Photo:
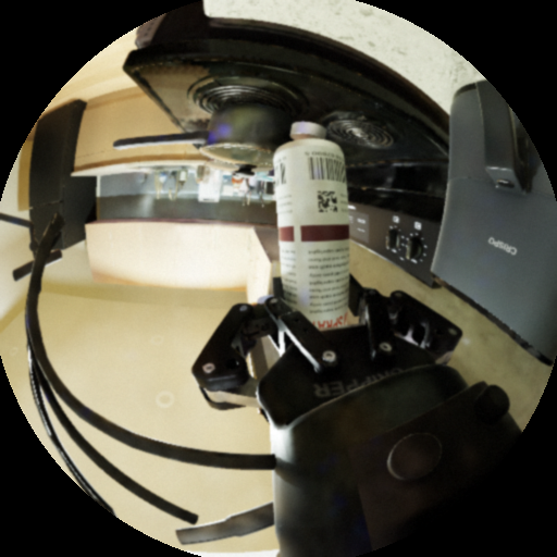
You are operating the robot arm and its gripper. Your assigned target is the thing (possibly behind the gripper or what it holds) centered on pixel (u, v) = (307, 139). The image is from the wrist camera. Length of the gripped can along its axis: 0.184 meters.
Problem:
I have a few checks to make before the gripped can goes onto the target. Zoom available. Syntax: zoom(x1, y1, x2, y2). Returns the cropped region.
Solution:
zoom(230, 30, 430, 230)
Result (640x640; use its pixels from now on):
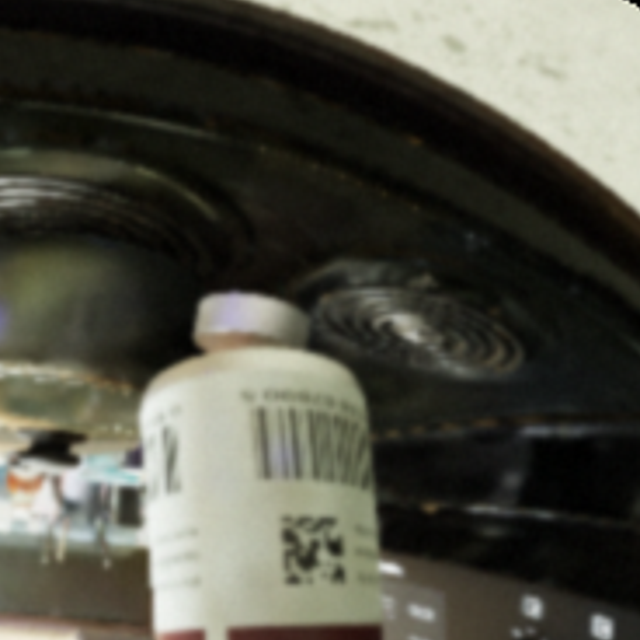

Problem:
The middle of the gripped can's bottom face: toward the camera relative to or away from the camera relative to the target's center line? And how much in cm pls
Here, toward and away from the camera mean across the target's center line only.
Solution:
Unclear from this view: somewhere between 0.10 cm toward and 1.20 cm away. I'd look again from closer, or from another side.

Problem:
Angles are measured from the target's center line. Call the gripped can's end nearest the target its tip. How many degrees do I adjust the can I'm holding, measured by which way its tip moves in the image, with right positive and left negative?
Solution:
13.1°

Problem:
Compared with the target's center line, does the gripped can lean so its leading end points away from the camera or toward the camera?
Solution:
away

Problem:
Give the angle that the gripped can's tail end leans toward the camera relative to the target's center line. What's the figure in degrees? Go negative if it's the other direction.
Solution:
7.6

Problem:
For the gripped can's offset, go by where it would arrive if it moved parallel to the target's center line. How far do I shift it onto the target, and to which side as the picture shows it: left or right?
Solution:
1.9 mm to the left

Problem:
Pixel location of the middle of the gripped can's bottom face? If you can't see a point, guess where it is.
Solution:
(250, 388)

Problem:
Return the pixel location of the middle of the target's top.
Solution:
(248, 350)

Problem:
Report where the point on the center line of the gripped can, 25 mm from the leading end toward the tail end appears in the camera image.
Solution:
(259, 485)

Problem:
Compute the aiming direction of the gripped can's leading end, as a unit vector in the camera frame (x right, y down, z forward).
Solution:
[-0.07, -0.97, -0.25]

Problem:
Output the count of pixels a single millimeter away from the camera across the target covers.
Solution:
1.2

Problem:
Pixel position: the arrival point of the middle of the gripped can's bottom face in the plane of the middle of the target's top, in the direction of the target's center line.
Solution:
(256, 356)
